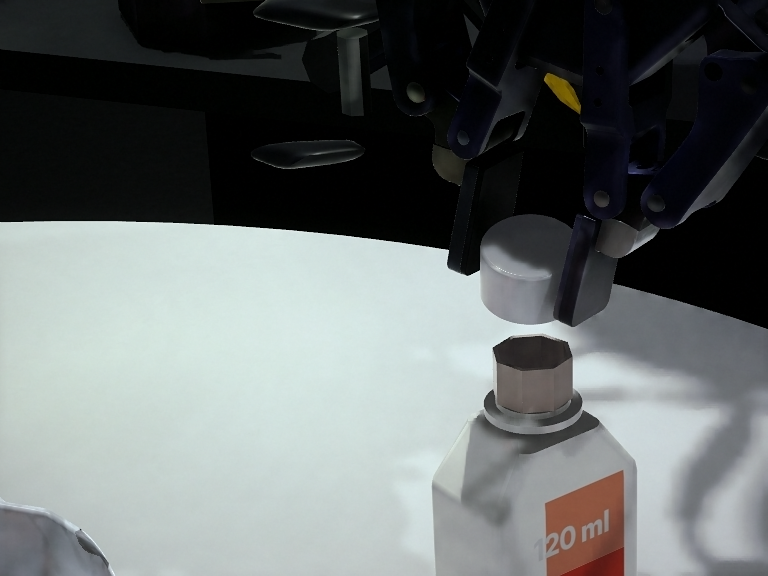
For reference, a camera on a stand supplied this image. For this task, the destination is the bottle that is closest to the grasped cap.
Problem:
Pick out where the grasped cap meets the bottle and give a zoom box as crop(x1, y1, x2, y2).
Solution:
crop(390, 140, 650, 400)
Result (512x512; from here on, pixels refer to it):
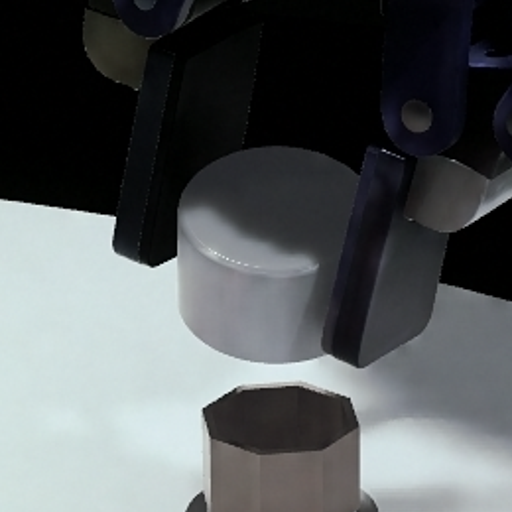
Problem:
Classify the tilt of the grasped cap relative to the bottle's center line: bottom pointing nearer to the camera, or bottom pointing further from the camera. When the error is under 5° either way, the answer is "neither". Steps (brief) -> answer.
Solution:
If it were straight, the grasped cap would be seen about 63° from end-on
It's seen about 48° from end-on
Its rear end leans 63 - 48 = 15° nearer to the camera, so its bottom points further from the camera
Answer: further
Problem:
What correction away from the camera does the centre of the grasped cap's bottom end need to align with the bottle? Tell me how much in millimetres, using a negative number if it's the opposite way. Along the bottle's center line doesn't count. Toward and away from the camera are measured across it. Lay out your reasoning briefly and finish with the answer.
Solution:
Bottom at (276, 296), bottle at (279, 417)
Gap along the axis ≈ 20.6 mm
Pushed straight on, it lands at (278, 415)
Its miss has a component of 1.4 px further from the camera
Scale that way ≈ 3.1 px/mm
Offset = 1.4 / 3.1 = 0.5 mm
Answer: -0.5
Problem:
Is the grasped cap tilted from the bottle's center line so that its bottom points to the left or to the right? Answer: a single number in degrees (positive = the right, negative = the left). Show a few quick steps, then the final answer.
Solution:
Bottom at (276, 296)
10 mm back along its center line: (276, 247)
If it were straight, that would be at (275, 237)
The difference has a component of 1.3 px to the right
At about 6.64 px/mm, that's 1.3 / 6.64 = 0.2 mm
Its rear end leans asin(0.2 / 10) = 1° that way, so its bottom points to the left
Answer: -1
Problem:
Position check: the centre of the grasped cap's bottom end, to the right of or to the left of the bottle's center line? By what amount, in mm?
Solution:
0.2 mm left
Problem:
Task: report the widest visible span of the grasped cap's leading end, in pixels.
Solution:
199
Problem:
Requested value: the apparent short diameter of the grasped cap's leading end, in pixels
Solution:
132
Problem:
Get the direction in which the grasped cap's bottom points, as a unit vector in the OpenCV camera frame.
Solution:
[0.03, 0.74, 0.67]
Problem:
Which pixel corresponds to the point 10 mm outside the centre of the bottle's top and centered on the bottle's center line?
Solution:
(278, 359)
